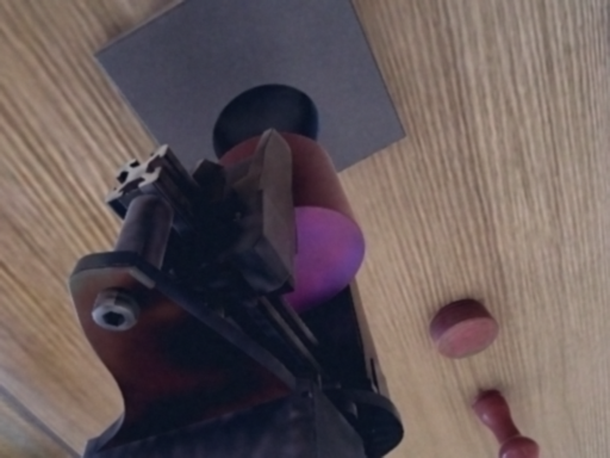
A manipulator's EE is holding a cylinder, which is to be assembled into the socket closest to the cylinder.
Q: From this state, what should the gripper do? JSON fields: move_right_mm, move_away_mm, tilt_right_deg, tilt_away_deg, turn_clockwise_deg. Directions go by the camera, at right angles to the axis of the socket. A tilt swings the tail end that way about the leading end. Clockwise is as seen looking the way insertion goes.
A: {"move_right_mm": 3.8, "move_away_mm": 3.7, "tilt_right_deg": 0, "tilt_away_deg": -6, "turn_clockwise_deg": 0}
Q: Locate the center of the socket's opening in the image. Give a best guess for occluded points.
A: [267, 134]
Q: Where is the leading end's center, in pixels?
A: [269, 185]
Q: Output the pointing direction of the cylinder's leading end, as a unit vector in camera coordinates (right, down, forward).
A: [-0.18, -0.58, 0.79]
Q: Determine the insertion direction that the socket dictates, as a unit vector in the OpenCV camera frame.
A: [-0.16, -0.50, 0.85]
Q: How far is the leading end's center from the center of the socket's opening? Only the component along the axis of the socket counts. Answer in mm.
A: 55.0 mm
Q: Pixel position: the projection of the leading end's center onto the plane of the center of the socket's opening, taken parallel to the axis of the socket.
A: [256, 128]
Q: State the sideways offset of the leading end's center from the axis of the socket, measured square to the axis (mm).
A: 5.3 mm
